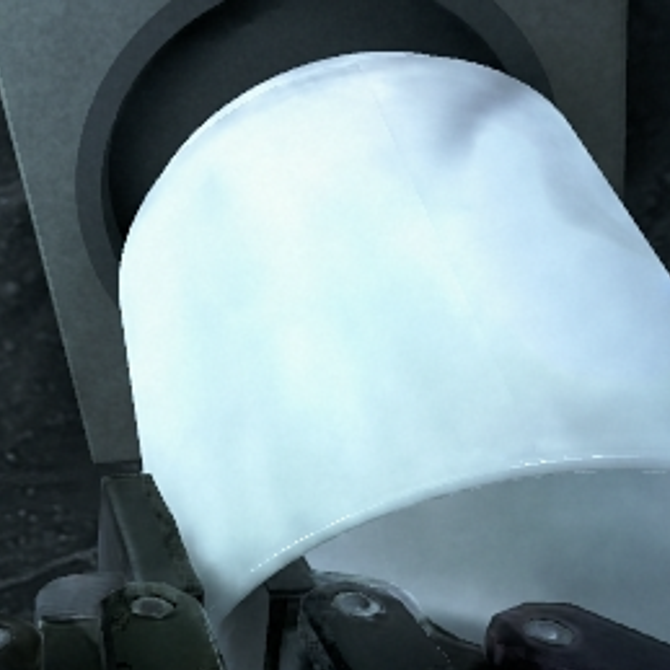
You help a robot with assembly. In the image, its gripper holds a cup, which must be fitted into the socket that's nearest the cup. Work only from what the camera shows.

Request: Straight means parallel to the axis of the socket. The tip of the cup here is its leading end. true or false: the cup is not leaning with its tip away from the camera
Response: true
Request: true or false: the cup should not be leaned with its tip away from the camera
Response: false
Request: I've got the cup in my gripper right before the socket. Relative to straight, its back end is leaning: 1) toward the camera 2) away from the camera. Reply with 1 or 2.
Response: 2
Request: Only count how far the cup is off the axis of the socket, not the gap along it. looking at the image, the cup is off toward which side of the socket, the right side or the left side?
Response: the right side
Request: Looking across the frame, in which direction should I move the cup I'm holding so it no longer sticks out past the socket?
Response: To the left.
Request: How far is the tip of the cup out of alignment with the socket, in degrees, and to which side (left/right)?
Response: 11 degrees, left
